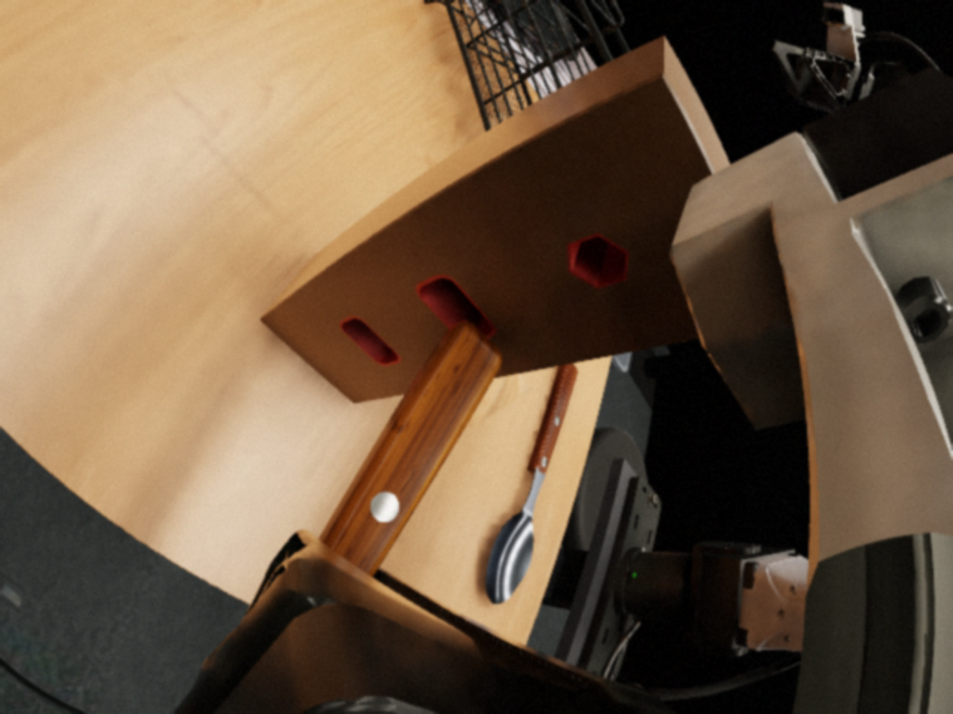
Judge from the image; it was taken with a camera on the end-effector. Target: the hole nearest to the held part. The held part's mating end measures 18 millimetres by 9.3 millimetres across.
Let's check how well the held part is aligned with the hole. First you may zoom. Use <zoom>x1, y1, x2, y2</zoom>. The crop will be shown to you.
<zoom>300, 250, 630, 580</zoom>
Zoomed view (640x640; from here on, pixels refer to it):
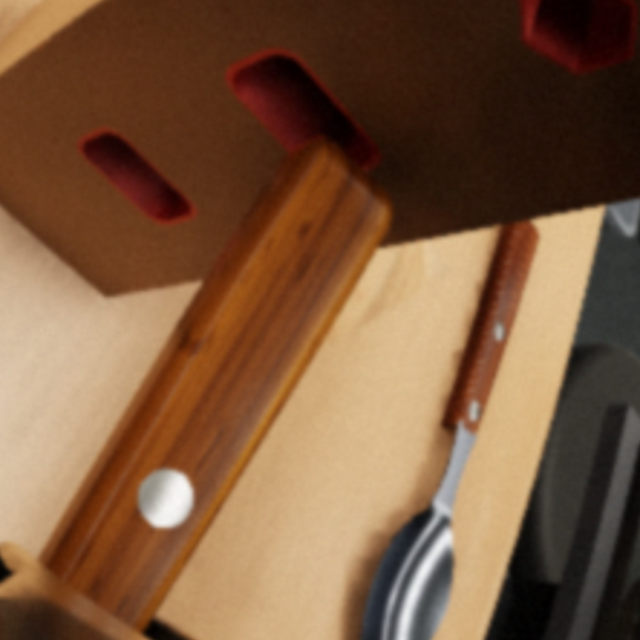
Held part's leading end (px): (351, 167)
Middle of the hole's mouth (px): (303, 117)
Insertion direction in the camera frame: [0.36, -0.75, 0.56]
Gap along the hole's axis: 2.5 mm
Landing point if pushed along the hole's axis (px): (357, 155)
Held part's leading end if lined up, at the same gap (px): (296, 129)
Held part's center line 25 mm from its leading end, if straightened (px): (285, 302)

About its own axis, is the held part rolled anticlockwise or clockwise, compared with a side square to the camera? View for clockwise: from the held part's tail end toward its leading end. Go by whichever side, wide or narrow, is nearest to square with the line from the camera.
Clockwise

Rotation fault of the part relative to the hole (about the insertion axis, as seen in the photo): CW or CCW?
CCW

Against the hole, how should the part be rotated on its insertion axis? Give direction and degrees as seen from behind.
Clockwise 10°

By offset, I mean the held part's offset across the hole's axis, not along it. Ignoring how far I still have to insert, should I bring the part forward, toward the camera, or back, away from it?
I should bring it forward.

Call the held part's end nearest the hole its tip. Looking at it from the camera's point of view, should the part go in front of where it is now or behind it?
front

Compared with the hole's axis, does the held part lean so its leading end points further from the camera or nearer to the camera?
Nearer
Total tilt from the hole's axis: 6 degrees
